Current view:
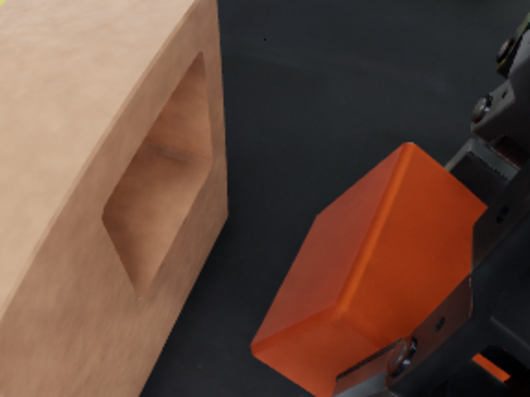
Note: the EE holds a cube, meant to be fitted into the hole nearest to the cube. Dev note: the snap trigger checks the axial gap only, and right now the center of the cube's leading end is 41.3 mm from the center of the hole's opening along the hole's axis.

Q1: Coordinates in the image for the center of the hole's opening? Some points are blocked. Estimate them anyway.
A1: (169, 183)
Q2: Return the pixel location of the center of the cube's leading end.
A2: (323, 250)
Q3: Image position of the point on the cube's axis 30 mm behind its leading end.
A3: (415, 319)
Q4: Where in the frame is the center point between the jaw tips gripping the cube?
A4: (399, 320)
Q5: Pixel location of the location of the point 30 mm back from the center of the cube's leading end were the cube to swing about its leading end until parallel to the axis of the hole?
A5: (436, 302)
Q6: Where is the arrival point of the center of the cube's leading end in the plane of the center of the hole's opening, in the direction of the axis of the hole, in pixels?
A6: (168, 190)
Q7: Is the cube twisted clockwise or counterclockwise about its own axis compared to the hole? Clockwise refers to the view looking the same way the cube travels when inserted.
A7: Clockwise
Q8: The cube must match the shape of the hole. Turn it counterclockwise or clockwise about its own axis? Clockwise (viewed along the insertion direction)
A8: Counterclockwise
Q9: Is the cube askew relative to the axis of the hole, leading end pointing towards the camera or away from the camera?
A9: Towards
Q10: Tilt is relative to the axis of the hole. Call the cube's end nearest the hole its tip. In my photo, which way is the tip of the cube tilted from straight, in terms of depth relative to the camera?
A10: Toward the camera
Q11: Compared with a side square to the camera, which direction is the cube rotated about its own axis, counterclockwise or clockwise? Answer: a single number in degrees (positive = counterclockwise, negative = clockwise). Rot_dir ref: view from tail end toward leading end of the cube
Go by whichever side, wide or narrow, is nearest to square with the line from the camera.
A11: -32
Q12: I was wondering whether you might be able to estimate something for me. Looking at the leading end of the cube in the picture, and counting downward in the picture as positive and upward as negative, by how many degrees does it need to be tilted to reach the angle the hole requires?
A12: +12°
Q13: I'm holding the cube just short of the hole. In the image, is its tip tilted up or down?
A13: Up
